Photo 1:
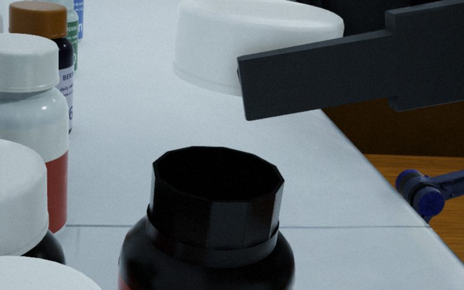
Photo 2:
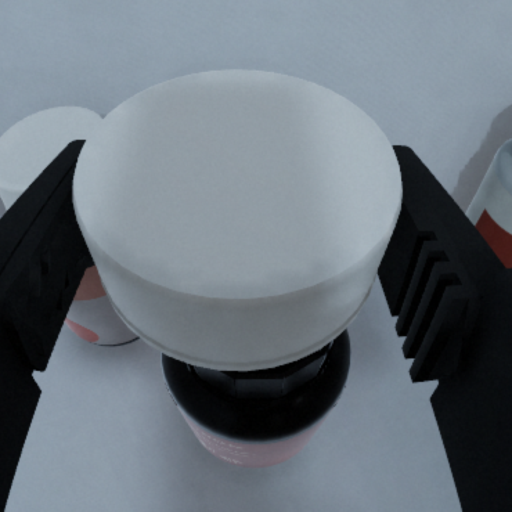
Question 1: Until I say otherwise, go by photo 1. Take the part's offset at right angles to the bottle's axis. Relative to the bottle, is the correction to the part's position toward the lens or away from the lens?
Away from the lens
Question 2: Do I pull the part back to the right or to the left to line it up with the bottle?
left
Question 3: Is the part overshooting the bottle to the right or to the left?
right
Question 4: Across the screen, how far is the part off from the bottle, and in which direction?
7 mm to the right
